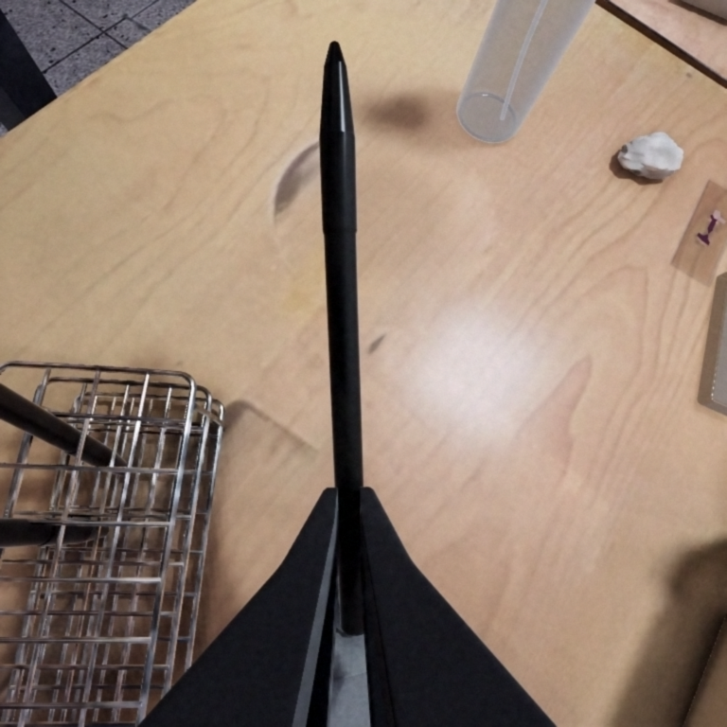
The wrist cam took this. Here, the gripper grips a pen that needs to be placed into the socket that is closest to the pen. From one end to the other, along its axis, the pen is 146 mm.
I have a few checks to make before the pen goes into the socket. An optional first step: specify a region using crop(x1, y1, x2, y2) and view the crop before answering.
crop(260, 500, 480, 720)
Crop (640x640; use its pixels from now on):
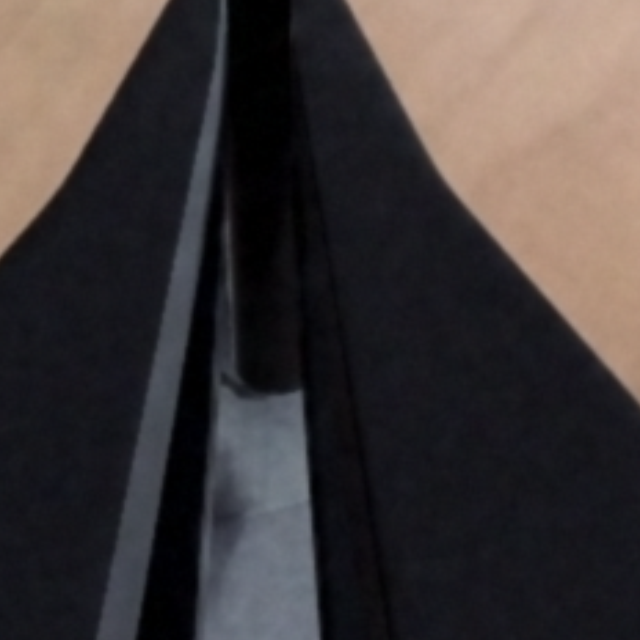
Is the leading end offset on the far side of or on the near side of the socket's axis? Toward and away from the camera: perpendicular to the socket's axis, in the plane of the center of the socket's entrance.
near side
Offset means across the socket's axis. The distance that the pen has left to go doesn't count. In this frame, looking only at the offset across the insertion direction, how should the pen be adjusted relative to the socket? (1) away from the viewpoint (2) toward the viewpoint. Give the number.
1
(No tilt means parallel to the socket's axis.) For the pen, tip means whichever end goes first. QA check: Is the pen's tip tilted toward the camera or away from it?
The tip is tilted 3° toward the camera.
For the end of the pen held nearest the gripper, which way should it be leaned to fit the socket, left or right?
right
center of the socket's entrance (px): [266, 341]
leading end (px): [273, 364]
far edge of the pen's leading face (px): [280, 334]
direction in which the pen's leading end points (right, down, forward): [0.02, 0.99, 0.16]
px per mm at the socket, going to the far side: 8.2
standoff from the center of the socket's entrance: 2.0 mm
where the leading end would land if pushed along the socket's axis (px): [269, 381]
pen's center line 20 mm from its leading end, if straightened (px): [314, 191]
